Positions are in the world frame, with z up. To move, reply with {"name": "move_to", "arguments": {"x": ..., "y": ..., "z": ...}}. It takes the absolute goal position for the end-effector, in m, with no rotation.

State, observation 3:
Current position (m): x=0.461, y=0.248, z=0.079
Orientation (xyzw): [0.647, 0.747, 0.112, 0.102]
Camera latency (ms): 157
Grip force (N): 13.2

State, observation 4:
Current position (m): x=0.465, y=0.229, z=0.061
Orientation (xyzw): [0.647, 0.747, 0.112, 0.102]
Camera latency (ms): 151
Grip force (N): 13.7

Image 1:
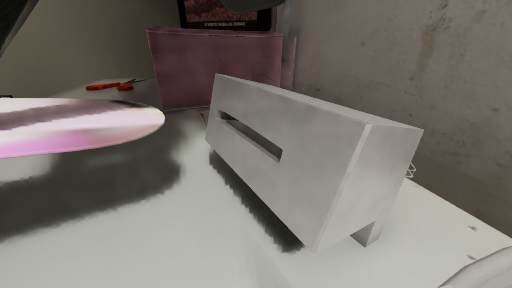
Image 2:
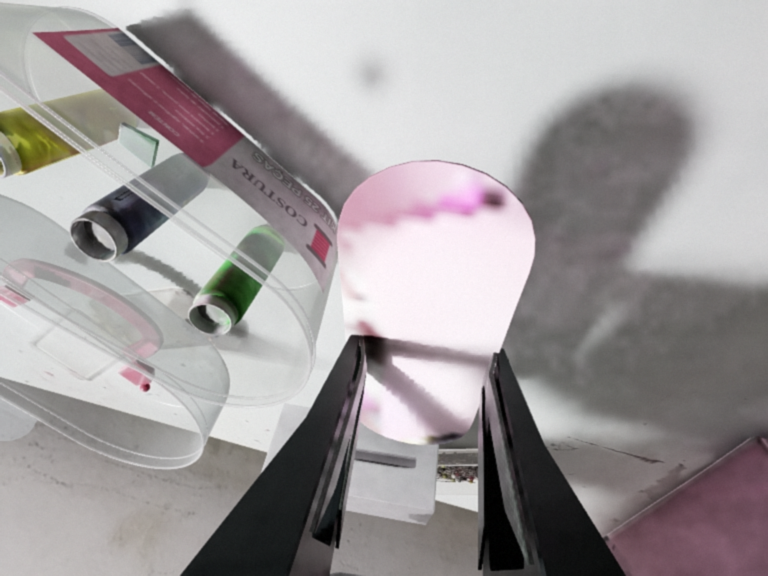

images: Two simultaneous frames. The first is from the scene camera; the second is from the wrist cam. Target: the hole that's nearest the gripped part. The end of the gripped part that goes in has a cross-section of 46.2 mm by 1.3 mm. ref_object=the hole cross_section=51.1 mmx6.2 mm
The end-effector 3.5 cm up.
{"name": "move_to", "arguments": {"x": 0.465, "y": 0.229, "z": 0.096}}
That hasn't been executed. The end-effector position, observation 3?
x=0.461, y=0.248, z=0.079
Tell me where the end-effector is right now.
x=0.465, y=0.229, z=0.061
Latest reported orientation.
[0.647, 0.747, 0.112, 0.102]
